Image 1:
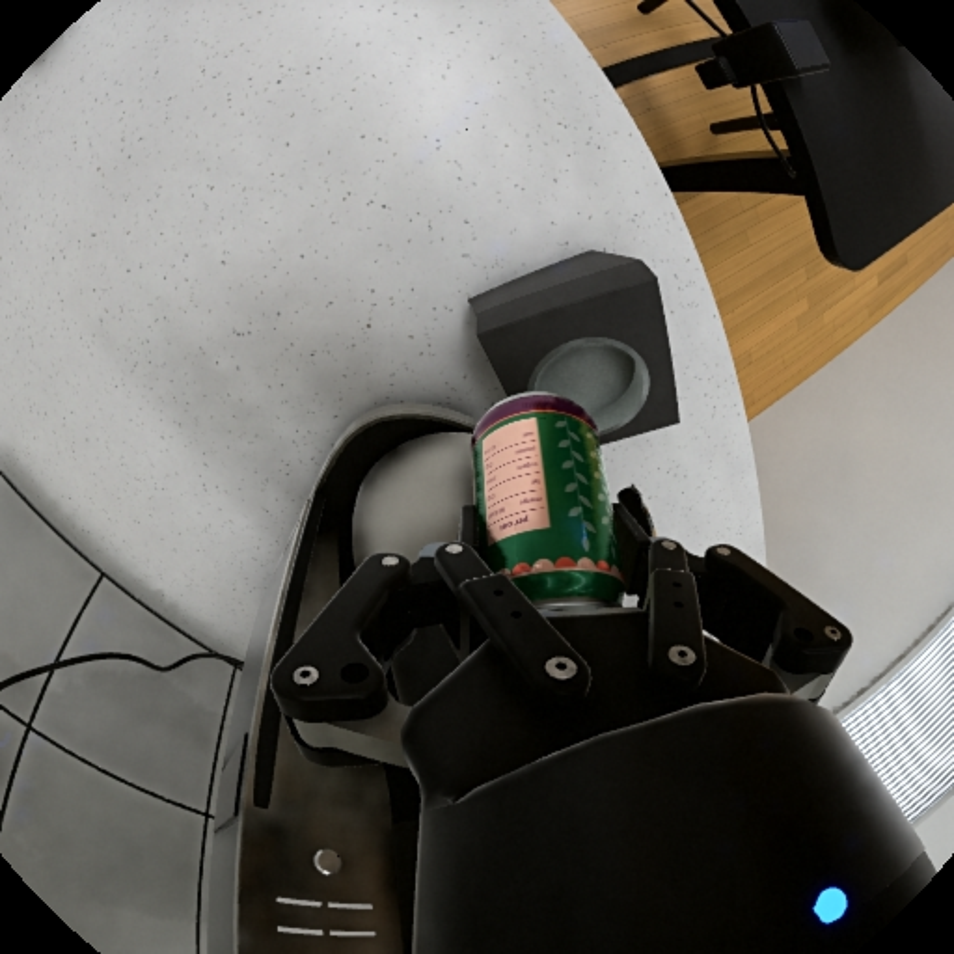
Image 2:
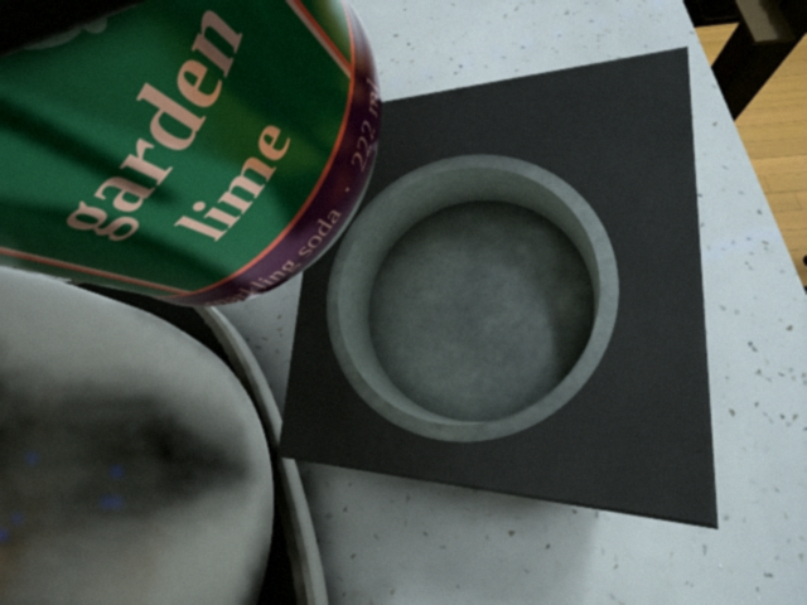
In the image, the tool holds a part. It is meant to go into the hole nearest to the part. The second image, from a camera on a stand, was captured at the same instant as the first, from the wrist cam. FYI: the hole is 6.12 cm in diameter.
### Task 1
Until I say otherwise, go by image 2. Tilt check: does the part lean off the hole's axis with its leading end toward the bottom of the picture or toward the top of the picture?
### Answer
Up

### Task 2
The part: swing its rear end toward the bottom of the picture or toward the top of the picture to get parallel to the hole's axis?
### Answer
Up

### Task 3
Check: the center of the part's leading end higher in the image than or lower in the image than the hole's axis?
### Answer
Higher

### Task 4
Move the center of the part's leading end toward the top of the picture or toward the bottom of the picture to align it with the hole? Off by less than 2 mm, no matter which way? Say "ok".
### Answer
Down
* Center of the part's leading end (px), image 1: x=533, y=432
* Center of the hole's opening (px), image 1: x=589, y=391
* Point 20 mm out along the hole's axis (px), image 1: x=596, y=415
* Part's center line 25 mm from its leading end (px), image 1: x=538, y=475
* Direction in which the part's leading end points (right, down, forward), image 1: [0.00, -0.80, 0.61]
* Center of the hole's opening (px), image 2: x=455, y=288
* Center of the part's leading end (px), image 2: x=255, y=158
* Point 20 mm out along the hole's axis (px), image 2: x=429, y=261
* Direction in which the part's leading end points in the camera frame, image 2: [0.36, 0.14, 0.92]
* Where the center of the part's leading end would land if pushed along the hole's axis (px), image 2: x=347, y=231
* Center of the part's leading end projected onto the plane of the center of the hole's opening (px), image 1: x=527, y=386

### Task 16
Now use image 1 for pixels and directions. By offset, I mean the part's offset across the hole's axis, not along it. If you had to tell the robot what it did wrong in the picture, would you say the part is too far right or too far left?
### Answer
I'd say it's too far left.

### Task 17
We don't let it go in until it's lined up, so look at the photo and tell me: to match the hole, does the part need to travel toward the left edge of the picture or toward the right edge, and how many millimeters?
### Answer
Toward the right edge, 31.8 mm
